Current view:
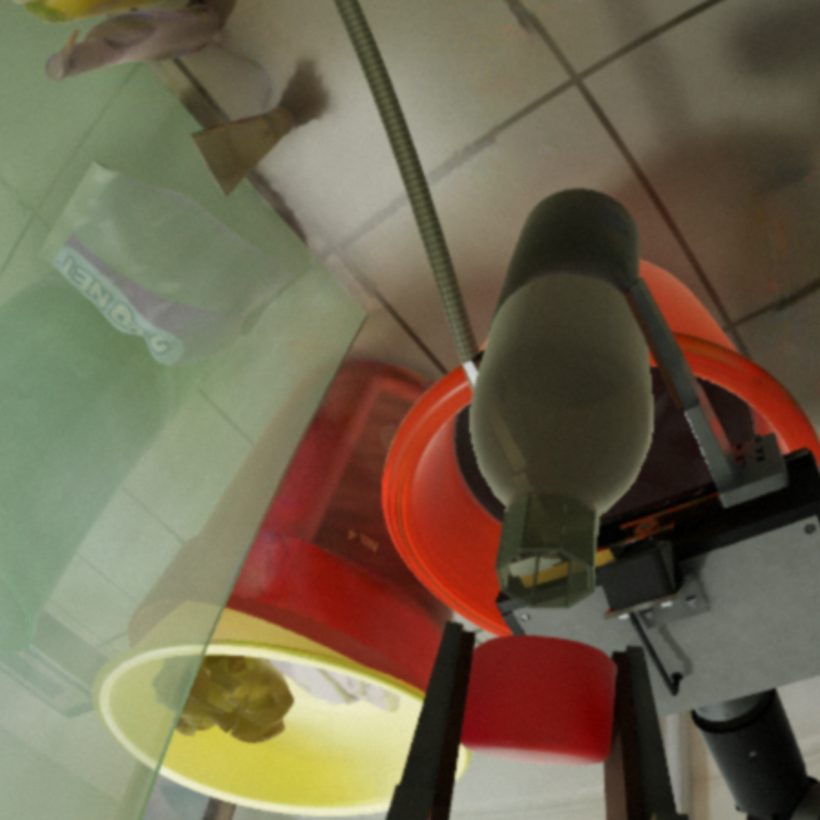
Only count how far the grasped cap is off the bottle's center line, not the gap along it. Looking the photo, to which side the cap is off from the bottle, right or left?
Right

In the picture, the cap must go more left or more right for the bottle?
More left

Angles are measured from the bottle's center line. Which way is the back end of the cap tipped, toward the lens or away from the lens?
Away from the lens

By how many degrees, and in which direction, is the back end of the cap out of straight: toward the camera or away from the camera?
18°, away from the camera

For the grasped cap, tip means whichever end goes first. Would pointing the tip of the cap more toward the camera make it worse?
Yes

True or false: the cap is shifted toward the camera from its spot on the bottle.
True

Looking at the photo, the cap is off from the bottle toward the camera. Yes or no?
Yes

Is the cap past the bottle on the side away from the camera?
No
